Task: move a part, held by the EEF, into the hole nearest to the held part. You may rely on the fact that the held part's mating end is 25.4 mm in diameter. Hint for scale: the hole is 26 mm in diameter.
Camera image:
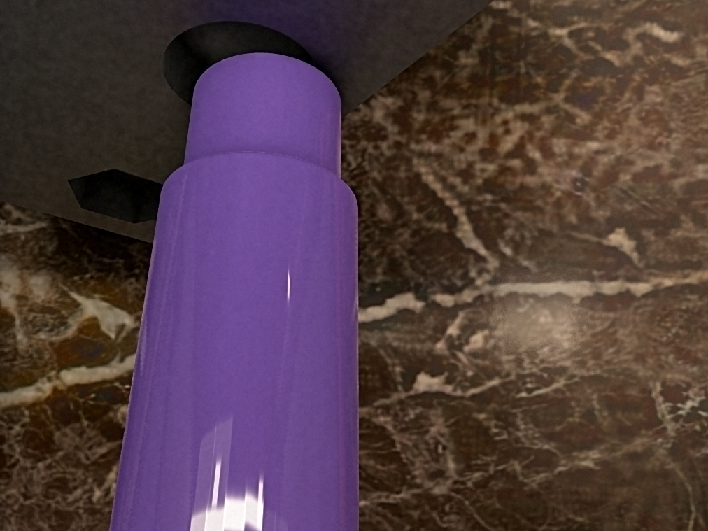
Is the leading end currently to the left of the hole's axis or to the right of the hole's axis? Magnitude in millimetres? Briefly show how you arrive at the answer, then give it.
Leading end at [268, 98], hole at [240, 76]
Gap along the axis ≈ 1.5 mm
Pushed straight in, it lands at [268, 91]
Its miss has a component of 28.9 px to the right
Scale that way ≈ 5.9 px/mm
Offset = 28.9 / 5.9 = 4.9 mm
=> 4.9 mm right
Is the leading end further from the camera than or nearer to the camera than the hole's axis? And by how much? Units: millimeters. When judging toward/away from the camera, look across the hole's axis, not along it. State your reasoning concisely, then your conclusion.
Leading end at [268, 98], hole at [240, 76]
Gap along the axis ≈ 1.5 mm
Pushed straight in, it lands at [268, 91]
Its miss has a component of 12.1 px further from the camera
Scale that way ≈ 3.66 px/mm
Offset = 12.1 / 3.66 = 3.3 mm
=> 3.3 mm further
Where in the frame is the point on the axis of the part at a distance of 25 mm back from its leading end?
[258, 228]
